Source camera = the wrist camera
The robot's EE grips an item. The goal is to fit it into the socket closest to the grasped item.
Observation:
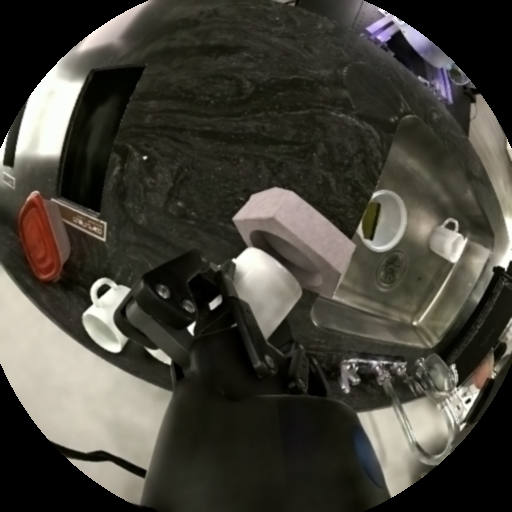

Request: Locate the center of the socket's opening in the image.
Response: (284, 260)
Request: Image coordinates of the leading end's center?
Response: (274, 271)
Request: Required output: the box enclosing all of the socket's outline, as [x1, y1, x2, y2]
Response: [249, 230, 322, 286]
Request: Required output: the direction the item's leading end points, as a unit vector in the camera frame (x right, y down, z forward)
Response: [0.66, -0.71, 0.26]
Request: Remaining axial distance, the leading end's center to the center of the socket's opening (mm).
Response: 5.6 mm
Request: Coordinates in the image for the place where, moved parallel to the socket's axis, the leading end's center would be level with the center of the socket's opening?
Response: (277, 266)
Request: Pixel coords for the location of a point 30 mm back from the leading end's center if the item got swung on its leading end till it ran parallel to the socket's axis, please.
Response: (254, 297)
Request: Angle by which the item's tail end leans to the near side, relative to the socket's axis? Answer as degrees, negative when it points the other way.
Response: 1.2
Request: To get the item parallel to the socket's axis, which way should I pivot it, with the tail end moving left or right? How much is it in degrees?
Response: Right, 4.5°
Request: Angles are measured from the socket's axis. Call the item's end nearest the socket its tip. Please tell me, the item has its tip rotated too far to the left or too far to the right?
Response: Too far to the right.
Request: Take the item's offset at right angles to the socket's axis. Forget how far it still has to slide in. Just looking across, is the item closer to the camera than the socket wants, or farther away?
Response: farther away
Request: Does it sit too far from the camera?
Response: Yes.
